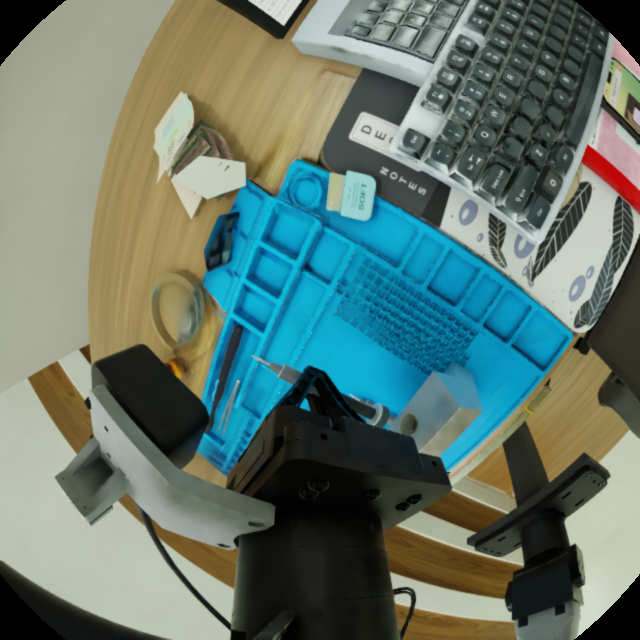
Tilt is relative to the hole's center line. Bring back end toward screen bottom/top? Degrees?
Toward screen bottom, 14°
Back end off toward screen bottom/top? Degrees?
Toward screen top, 14°
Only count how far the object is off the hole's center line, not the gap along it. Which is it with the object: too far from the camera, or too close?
Too close to the camera, 4 mm.
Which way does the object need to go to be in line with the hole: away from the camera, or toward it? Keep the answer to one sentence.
It needs to go away from the camera.
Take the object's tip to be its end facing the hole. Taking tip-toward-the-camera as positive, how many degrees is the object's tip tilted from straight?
10 degrees
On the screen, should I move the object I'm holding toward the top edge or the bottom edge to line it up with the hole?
bottom
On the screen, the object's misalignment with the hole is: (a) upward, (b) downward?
(a) upward
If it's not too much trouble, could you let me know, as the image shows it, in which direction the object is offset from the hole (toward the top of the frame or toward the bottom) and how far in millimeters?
Toward the top of the frame, 3 mm
